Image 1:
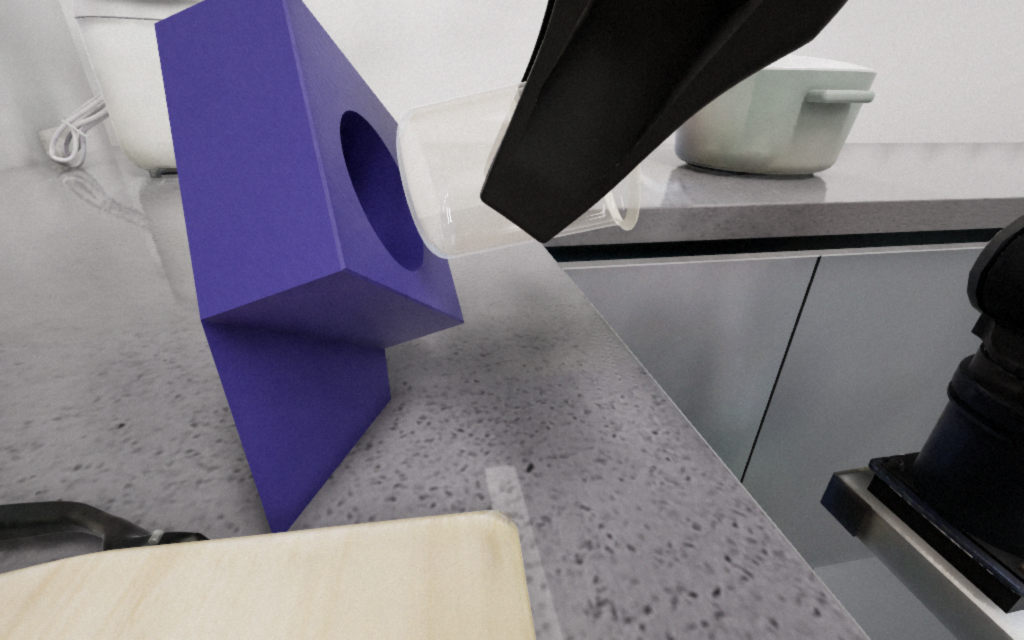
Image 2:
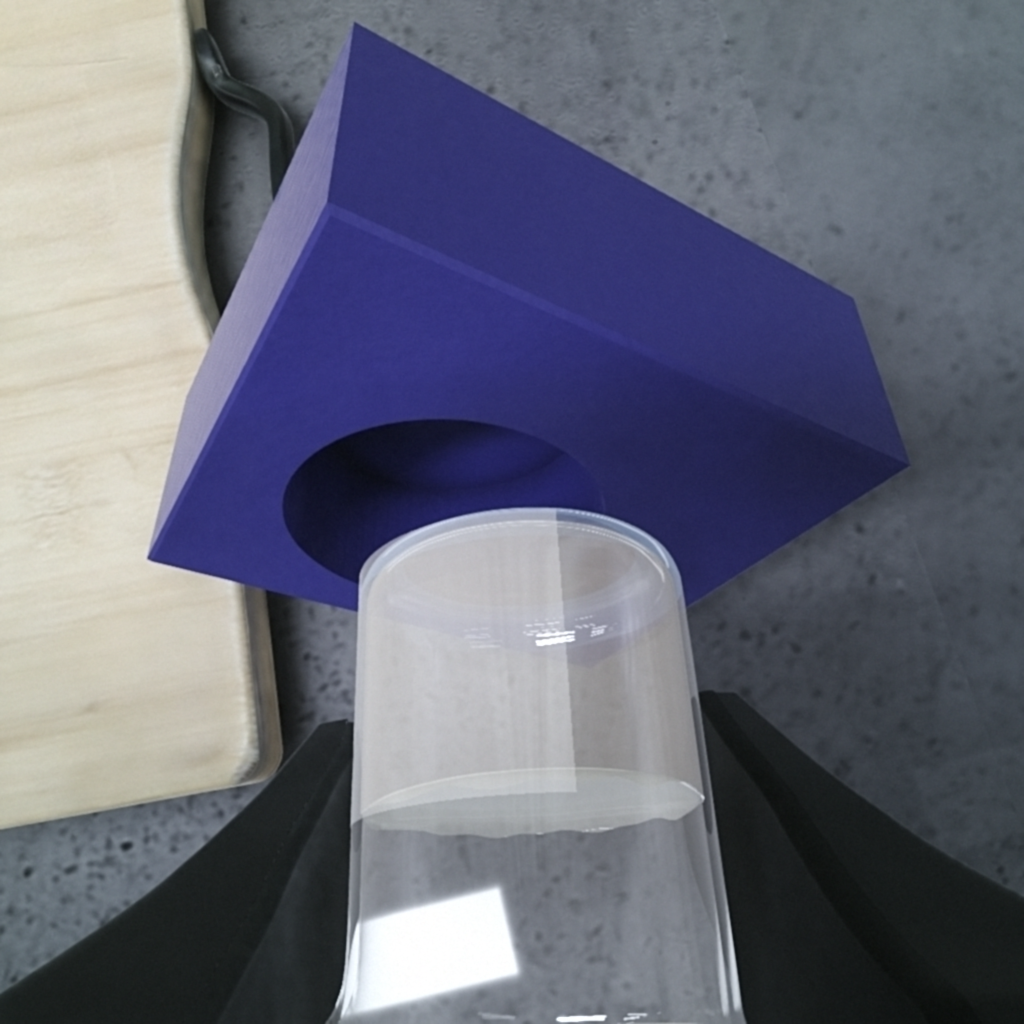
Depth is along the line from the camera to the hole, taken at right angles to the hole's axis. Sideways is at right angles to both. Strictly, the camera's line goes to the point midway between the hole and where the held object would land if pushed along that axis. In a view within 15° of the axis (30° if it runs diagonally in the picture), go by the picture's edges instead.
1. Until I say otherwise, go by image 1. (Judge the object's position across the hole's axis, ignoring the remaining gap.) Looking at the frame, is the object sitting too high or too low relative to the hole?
Too low

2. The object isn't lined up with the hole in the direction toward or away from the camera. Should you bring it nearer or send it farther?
Nearer

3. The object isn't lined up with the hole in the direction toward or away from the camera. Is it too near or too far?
Too far

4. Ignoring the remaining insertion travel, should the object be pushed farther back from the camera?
No.

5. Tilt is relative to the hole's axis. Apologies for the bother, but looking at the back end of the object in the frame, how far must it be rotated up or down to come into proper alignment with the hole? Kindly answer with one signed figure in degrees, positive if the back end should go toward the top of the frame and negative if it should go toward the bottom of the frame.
+7°

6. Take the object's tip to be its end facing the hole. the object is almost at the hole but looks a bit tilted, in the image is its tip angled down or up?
its tip is angled up.

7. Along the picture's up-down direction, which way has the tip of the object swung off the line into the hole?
Upward

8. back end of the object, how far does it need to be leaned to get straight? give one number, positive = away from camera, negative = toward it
-2°

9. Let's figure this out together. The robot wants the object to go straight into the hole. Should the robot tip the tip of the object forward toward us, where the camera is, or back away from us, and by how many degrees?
Back away from us, 2 degrees.
